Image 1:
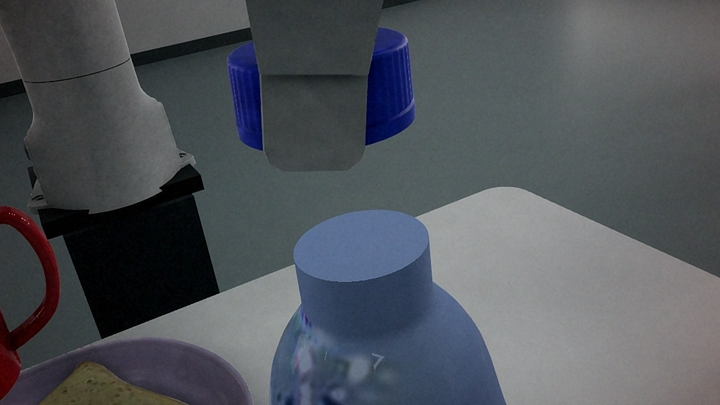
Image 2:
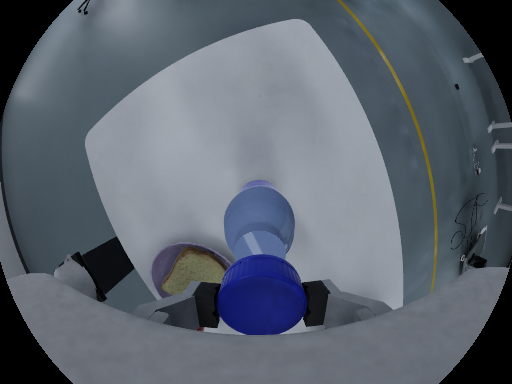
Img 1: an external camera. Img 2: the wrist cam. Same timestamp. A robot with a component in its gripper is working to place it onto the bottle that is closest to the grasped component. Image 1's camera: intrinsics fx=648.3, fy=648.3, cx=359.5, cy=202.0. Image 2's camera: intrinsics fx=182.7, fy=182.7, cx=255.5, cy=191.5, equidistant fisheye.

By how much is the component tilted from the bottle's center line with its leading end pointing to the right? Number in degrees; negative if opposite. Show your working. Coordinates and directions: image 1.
Leading end at [326, 122]
10 mm back along its center line: [321, 79]
If it were straight, that would be at [320, 79]
The difference has a component of 1.6 px to the right
At about 4.53 px/mm, that's 1.6 / 4.53 = 0.4 mm
Its back end leans asin(0.4 / 10) = 2° that way, so its leading end points to the left
Final answer: -2
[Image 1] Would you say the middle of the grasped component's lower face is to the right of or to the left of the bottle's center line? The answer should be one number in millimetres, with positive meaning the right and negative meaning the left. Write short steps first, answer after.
Leading end at [326, 122], bottle at [361, 242]
Gap along the axis ≈ 32.3 mm
Pushed straight on, it lands at [346, 244]
Its miss has a component of 15.3 px to the left
Scale that way ≈ 4.01 px/mm
Offset = 15.3 / 4.01 = 3.8 mm
Final answer: -3.8
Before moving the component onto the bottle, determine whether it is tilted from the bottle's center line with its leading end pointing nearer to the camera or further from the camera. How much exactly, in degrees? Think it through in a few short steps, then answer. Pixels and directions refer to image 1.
If it were straight, the component would be seen about 71° from end-on
It's seen about 72° from end-on
Its back end leans 72 - 71 = 1° further from the camera, so its leading end points nearer to the camera
Final answer: nearer, 1°
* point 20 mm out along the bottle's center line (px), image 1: [350, 169]
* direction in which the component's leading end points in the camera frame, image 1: [0.09, 0.90, 0.43]
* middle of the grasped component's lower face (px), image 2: [261, 288]
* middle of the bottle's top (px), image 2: [260, 254]
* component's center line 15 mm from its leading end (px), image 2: [261, 306]
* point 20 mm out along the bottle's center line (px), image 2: [261, 270]
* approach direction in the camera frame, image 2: [0.00, -0.13, 0.99]
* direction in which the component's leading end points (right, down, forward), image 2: [0.02, -0.09, 1.00]
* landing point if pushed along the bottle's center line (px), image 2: [260, 259]
